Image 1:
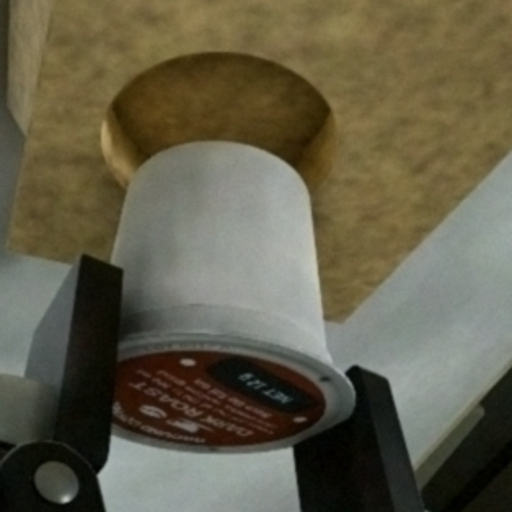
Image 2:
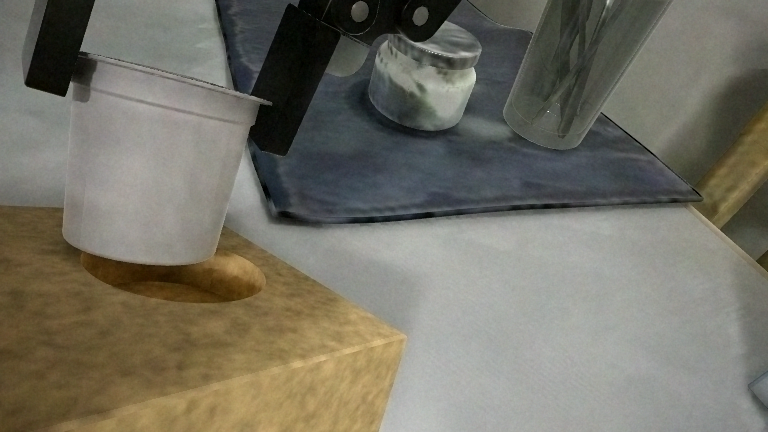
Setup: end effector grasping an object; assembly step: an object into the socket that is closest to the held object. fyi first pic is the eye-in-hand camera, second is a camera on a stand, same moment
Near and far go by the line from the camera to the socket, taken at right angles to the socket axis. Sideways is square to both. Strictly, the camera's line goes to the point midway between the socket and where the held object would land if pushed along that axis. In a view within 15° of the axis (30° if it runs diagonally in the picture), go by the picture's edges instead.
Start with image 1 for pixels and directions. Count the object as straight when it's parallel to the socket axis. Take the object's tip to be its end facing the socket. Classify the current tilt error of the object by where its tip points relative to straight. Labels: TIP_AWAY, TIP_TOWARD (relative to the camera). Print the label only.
TIP_TOWARD
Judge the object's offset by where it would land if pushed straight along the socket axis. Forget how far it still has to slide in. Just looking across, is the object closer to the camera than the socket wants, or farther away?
farther away
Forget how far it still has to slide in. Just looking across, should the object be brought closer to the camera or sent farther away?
closer
